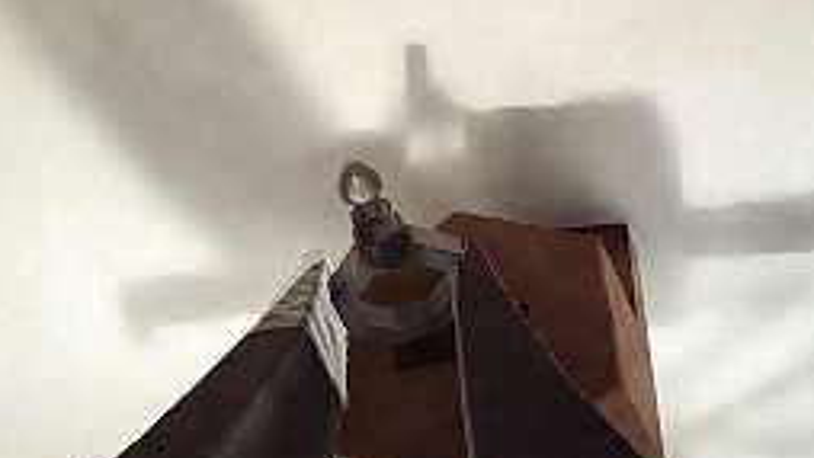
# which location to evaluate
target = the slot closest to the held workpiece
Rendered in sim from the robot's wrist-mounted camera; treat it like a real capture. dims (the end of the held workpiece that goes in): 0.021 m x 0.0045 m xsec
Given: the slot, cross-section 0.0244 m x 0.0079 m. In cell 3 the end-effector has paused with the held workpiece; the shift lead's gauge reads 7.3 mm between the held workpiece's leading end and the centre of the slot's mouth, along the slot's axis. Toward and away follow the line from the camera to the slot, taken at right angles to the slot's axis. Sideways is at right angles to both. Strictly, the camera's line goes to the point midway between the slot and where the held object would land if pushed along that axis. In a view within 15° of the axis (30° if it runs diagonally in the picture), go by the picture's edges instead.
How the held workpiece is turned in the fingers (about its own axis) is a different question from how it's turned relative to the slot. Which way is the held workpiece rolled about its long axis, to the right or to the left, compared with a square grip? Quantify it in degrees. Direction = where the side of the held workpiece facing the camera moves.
Right, 13°
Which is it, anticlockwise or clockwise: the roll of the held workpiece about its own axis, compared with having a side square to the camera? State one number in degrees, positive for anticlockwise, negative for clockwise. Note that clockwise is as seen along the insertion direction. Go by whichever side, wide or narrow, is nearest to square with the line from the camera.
-5
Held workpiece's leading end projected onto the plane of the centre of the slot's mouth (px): (436, 349)
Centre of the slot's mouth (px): (459, 338)
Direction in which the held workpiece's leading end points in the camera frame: [0.26, 0.67, 0.70]
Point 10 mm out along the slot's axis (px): (436, 305)
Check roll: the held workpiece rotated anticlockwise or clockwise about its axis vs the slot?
Anticlockwise
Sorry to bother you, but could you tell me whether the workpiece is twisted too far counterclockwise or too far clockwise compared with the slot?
Counterclockwise
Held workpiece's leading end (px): (418, 326)
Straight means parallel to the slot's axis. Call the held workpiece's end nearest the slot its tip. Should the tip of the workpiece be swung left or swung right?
It should be swung right.
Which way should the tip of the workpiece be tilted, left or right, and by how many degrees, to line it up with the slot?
Right, 9 degrees
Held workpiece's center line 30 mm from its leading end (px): (366, 200)
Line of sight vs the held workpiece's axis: 39°
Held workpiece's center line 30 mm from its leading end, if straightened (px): (332, 211)
